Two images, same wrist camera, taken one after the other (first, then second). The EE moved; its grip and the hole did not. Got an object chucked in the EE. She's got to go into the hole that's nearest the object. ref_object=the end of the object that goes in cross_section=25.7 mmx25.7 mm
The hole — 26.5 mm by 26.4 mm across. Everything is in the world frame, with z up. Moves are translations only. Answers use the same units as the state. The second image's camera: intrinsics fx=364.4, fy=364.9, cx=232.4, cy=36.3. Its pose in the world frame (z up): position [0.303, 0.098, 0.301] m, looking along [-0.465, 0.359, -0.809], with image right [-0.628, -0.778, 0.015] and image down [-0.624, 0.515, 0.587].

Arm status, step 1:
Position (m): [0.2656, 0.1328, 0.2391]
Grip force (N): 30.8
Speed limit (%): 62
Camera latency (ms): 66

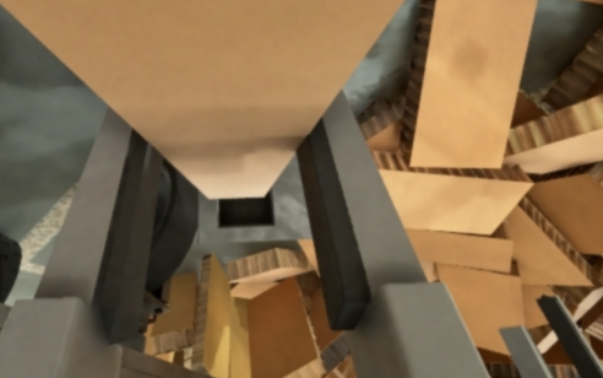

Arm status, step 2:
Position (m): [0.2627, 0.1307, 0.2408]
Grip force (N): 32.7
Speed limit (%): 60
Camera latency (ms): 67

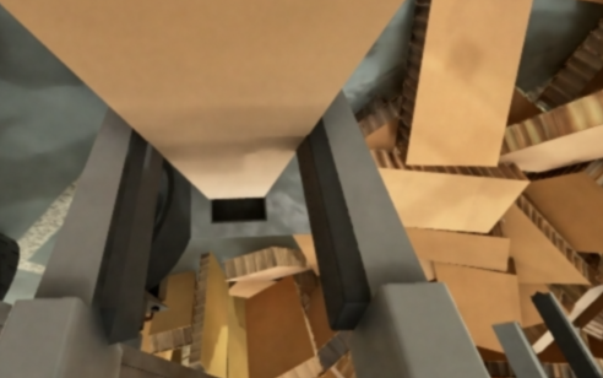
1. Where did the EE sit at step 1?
[0.2656, 0.1328, 0.2391]

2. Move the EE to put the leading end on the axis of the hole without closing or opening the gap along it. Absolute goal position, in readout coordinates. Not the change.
[0.2582, 0.1333, 0.2494]
